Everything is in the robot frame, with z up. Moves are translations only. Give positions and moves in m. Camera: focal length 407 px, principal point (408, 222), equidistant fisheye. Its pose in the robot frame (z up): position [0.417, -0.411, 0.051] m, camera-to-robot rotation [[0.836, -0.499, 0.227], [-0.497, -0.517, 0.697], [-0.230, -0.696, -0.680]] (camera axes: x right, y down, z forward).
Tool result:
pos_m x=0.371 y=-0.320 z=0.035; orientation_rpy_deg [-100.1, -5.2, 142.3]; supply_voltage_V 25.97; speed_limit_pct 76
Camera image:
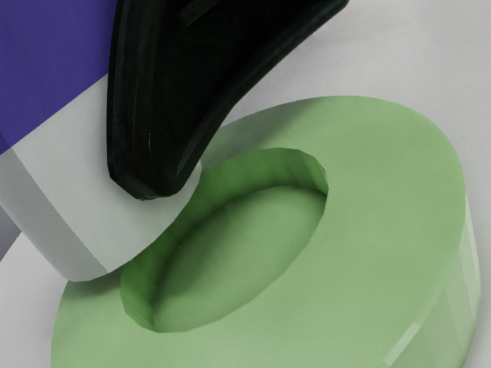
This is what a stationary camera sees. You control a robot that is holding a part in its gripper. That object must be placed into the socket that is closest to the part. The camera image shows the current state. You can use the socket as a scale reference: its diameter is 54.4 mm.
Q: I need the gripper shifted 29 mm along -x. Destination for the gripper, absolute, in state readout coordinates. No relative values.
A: x=0.342 y=-0.320 z=0.035
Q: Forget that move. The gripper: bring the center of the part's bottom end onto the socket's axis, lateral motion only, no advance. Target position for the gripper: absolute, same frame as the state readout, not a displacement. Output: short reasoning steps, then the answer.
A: Now at x=0.371 y=-0.320 z=0.035
Move by x=0.023 y=-0.023 z=0.000
x: 0.371 + 0.023 = 0.394
y: -0.320 - 0.023 = -0.343
z: 0.035 + 0.000 = 0.035
Answer: x=0.394 y=-0.343 z=0.035
